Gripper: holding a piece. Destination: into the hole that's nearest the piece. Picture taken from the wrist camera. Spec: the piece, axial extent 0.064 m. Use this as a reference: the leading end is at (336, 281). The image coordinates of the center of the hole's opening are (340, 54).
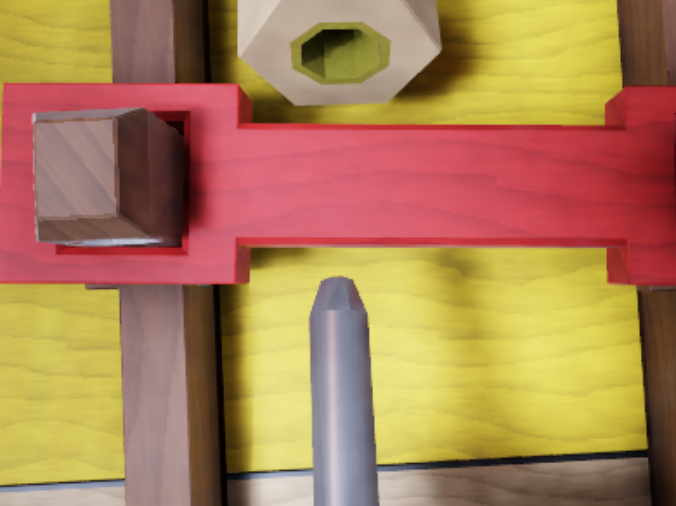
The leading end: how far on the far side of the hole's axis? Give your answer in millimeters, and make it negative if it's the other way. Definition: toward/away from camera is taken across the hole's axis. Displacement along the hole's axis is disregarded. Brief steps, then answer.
Leading end at (336, 281), hole at (340, 54)
Gap along the axis ≈ 31.7 mm
Pushed straight in, it lands at (327, 68)
Its miss has a component of 13.3 px away from the camera
Scale that way ≈ 4.51 px/mm
Offset = 13.3 / 4.51 = 2.9 mm
Final answer: 2.9
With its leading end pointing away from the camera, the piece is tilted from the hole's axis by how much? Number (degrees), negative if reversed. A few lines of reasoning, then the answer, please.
If it were straight, the piece would be seen about 68° from end-on
It's seen about 69° from end-on
Its back end leans 69 - 68 = 1° away from the camera, so its leading end points towards the camera
Final answer: -1
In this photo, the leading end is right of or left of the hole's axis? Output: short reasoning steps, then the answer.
Leading end at (336, 281), hole at (340, 54)
Gap along the axis ≈ 31.7 mm
Pushed straight in, it lands at (327, 68)
Its miss has a component of 14.2 px left
Scale that way ≈ 7.3 px/mm
Offset = 14.2 / 7.3 = 1.9 mm
Final answer: Left
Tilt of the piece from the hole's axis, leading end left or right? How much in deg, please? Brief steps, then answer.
Leading end at (336, 281)
20 mm back along its center line: (344, 447)
If it were straight, that would be at (344, 447)
The difference has a component of 0.4 px left
At about 8.97 px/mm, that's 0.4 / 8.97 = 0.0 mm
Its back end leans asin(0.0 / 20) = 0° that way
Final answer: 0°
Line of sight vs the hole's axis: 52°
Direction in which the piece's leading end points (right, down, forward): [-0.07, -0.91, 0.41]
